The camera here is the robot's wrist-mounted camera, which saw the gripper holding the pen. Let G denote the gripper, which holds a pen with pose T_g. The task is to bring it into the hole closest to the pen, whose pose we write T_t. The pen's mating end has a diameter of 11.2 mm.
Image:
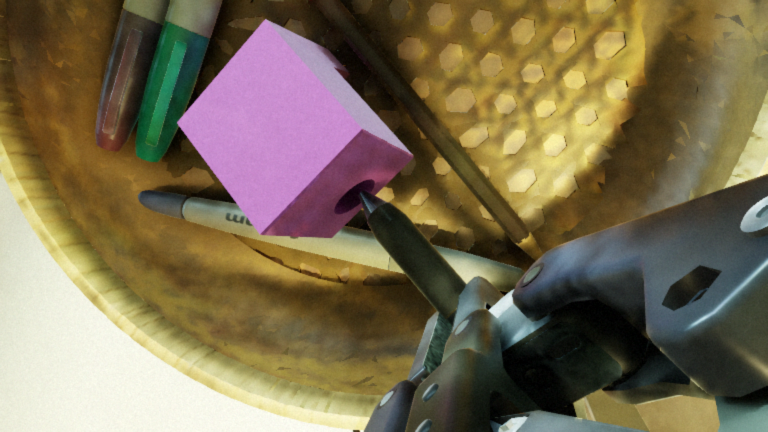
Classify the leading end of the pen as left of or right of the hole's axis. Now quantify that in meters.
right, 0.0024 m
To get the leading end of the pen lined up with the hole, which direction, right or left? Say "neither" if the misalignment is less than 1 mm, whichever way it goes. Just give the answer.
left
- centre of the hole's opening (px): (354, 197)
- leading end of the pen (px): (361, 192)
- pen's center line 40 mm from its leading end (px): (450, 296)
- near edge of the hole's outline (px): (348, 190)
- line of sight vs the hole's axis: 70°
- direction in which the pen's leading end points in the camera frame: [-0.62, -0.73, 0.29]
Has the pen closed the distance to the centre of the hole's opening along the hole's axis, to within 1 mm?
yes
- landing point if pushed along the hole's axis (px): (360, 191)
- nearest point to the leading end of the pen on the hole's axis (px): (355, 197)
